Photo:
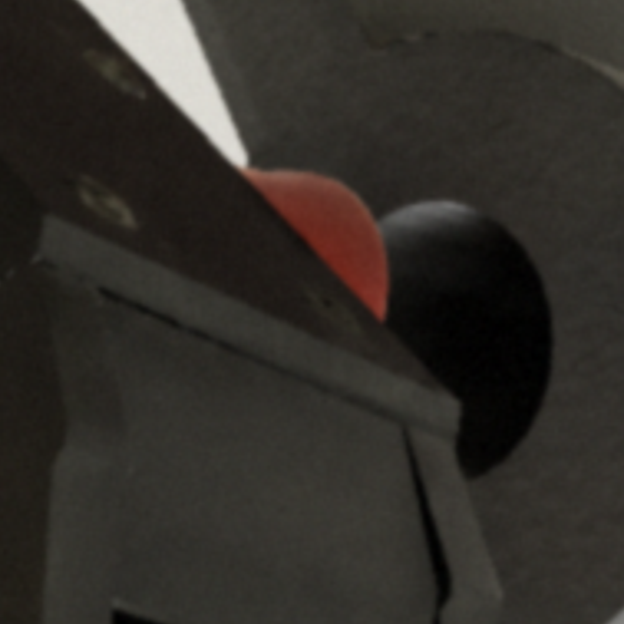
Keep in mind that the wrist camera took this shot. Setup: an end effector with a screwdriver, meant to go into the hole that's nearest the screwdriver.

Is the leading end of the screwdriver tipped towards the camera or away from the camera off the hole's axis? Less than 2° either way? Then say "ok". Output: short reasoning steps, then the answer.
Leading end at x=291, y=296
10 mm back along its center line: x=194, y=256
If it were straight, that would be at x=190, y=269
The difference has a component of 0.7 px towards the camera
At about 11.7 px/mm, that's 0.7 / 11.7 = 0.1 mm
Its back end leans asin(0.1 / 10) = 1° that way, so its leading end points away from the camera
Answer: ok

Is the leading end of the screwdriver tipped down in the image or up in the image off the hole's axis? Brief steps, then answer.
Leading end at x=291, y=296
10 mm back along its center line: x=194, y=256
If it were straight, that would be at x=190, y=269
The difference has a component of 14.5 px up in the image
At about 15.84 px/mm, that's 14.5 / 15.84 = 0.9 mm
Its back end leans asin(0.9 / 10) = 5° that way, so its leading end points down in the image
Answer: down

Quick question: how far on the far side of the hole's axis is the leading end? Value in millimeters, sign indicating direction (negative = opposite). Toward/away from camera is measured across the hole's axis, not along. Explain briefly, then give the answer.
Leading end at x=291, y=296, hole at x=429, y=342
Gap along the axis ≈ 7.8 mm
Pushed straight in, it lands at x=366, y=315
Its miss has a component of 67.6 px away from the camera
Scale that way ≈ 12.29 px/mm
Offset = 67.6 / 12.29 = 5.5 mm
Answer: 5.5
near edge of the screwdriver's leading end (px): x=390, y=321
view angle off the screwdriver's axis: 40°
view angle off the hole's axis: 37°
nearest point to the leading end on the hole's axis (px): x=354, y=323
